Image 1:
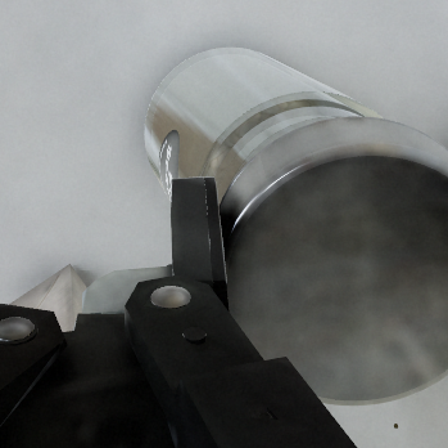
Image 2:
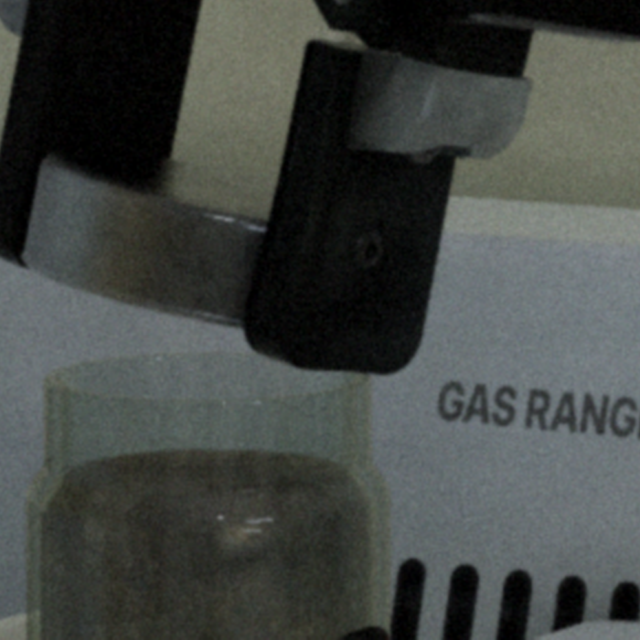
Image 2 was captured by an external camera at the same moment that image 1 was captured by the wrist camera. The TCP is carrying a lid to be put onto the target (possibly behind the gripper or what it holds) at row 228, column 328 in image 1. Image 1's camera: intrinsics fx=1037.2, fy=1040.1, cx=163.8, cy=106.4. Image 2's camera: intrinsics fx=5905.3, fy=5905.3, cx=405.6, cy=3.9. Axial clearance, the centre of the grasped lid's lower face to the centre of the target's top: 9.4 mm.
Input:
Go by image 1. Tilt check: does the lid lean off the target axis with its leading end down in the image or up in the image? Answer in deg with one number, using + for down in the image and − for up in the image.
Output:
-9
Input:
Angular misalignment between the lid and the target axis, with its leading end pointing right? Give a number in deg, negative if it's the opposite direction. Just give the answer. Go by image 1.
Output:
+7
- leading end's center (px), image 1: (347, 245)
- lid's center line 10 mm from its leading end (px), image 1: (359, 274)
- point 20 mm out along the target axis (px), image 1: (367, 264)
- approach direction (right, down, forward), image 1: [-0.14, -0.16, 0.98]
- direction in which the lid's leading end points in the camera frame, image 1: [-0.01, -0.32, 0.95]
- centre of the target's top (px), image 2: (207, 376)
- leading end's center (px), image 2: (206, 296)
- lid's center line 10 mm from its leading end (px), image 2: (223, 214)
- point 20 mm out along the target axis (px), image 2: (206, 208)
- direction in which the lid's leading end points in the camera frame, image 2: [-0.20, 0.98, 0.08]
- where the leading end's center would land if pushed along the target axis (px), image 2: (207, 375)
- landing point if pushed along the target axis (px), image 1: (330, 229)
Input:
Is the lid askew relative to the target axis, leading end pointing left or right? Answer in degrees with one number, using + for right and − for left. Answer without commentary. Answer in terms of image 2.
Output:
-11
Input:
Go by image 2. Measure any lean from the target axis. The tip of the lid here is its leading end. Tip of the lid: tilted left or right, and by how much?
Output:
Left by 11°
